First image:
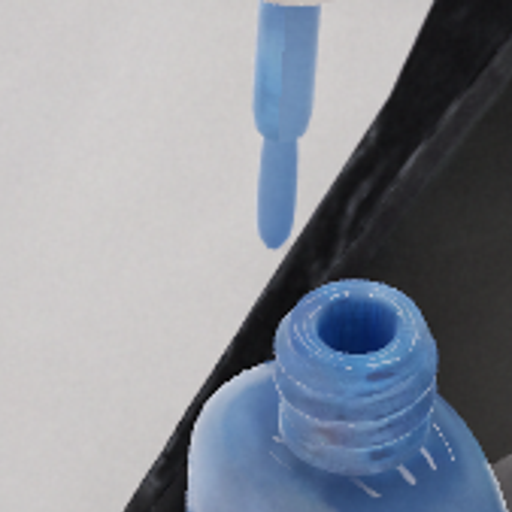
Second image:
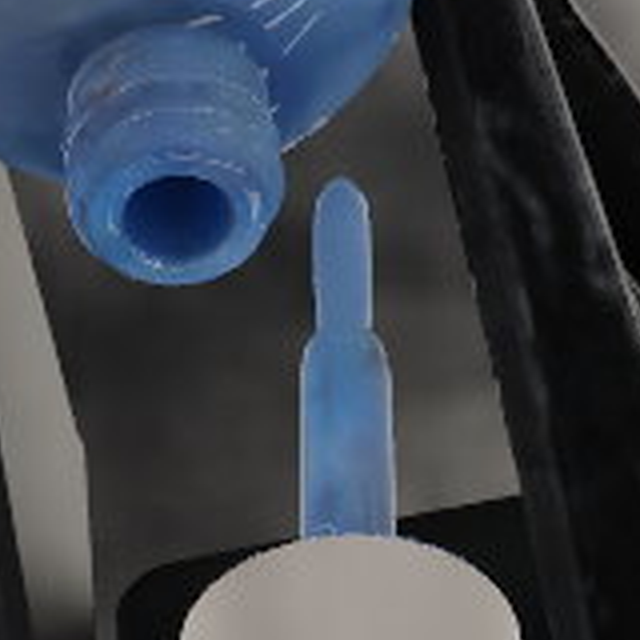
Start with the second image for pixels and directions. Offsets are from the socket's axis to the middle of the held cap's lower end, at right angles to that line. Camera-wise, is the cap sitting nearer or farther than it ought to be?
nearer
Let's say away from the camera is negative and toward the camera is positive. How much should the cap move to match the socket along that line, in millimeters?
-2 mm
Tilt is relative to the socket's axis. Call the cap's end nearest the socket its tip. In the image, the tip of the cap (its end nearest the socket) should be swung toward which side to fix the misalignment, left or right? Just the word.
left
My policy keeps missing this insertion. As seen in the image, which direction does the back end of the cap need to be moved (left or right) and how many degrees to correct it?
Right, 5 degrees
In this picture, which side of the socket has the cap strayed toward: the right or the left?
It has strayed toward the right.
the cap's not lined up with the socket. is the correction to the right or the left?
to the left
